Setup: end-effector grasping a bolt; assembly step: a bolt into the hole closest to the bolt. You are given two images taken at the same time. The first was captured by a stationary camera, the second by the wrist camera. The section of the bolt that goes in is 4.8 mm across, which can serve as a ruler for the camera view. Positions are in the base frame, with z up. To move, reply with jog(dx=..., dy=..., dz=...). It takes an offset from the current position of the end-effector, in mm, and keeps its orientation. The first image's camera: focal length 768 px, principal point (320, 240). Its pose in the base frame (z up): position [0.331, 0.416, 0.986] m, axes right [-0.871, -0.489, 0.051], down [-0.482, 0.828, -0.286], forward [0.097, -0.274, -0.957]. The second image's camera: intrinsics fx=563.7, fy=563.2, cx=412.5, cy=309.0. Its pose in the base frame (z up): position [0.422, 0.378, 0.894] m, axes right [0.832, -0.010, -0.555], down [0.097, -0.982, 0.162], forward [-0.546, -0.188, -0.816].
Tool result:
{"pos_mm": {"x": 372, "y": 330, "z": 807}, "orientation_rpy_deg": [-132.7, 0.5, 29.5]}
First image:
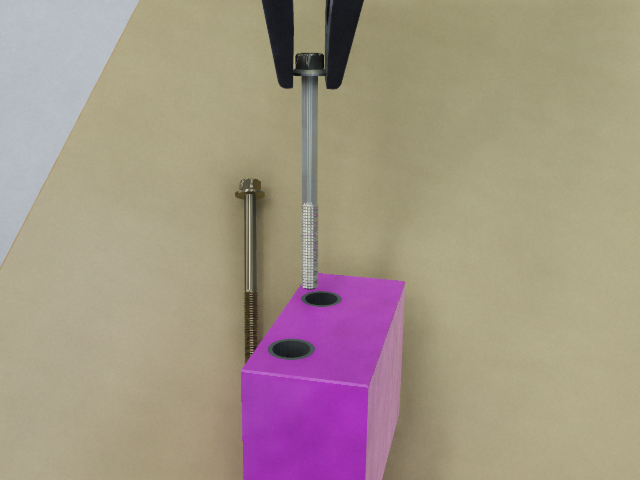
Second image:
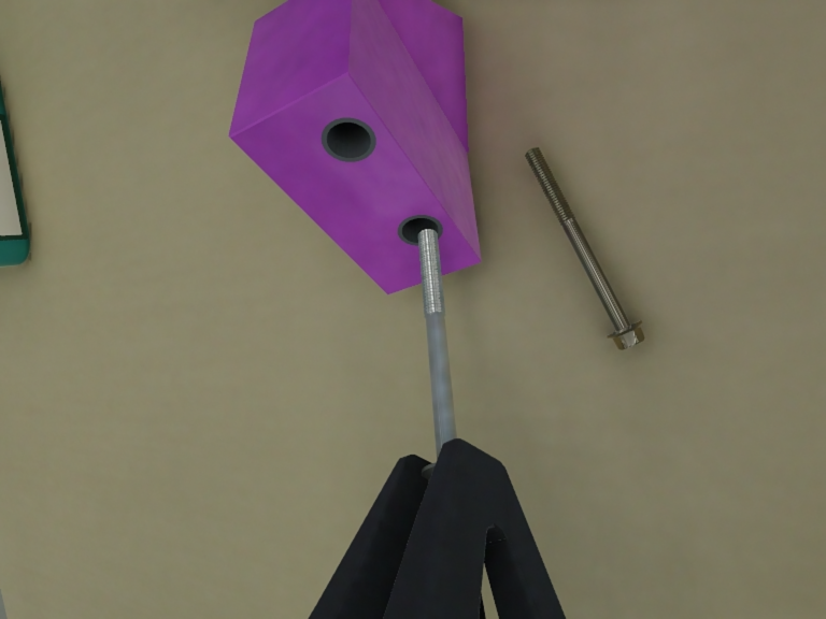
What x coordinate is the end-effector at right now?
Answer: 372
